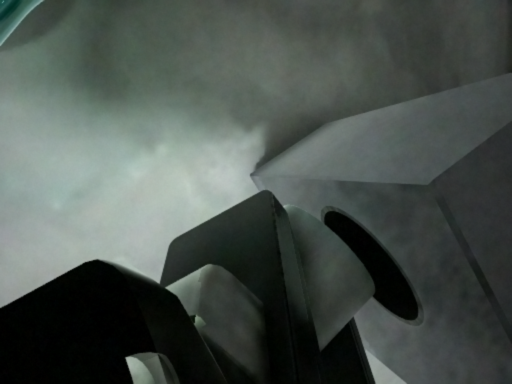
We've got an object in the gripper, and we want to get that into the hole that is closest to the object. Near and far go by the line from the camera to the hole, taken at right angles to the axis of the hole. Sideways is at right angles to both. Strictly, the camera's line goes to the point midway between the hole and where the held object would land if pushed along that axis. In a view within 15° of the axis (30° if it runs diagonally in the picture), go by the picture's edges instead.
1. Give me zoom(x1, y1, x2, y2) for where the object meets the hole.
zoom(232, 80, 512, 360)
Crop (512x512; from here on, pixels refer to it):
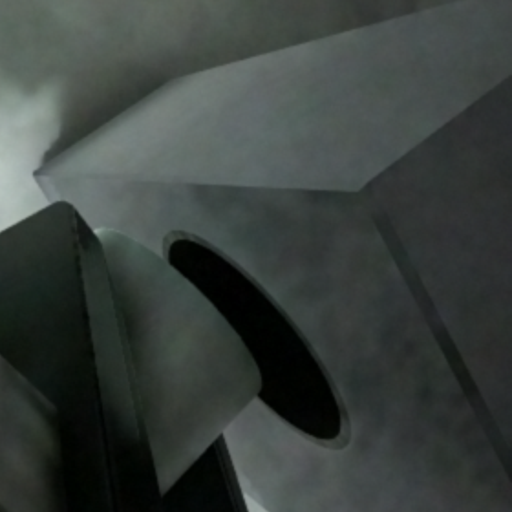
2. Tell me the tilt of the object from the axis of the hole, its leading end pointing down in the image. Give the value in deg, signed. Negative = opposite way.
-8
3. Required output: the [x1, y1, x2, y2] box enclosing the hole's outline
[168, 239, 341, 439]
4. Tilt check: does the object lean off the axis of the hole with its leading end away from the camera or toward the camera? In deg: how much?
0 degrees
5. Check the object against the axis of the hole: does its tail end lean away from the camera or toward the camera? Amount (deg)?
0 degrees
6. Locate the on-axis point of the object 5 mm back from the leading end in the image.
x=139, y=343
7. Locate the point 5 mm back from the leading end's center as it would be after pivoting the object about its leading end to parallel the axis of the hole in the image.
x=134, y=338
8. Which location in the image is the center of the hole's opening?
x=246, y=338
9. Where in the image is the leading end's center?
x=172, y=309
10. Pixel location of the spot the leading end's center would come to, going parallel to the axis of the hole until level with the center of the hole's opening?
x=205, y=285
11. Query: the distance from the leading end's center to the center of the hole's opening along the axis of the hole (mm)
4.3 mm
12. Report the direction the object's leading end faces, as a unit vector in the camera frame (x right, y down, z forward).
[0.72, -0.65, 0.23]
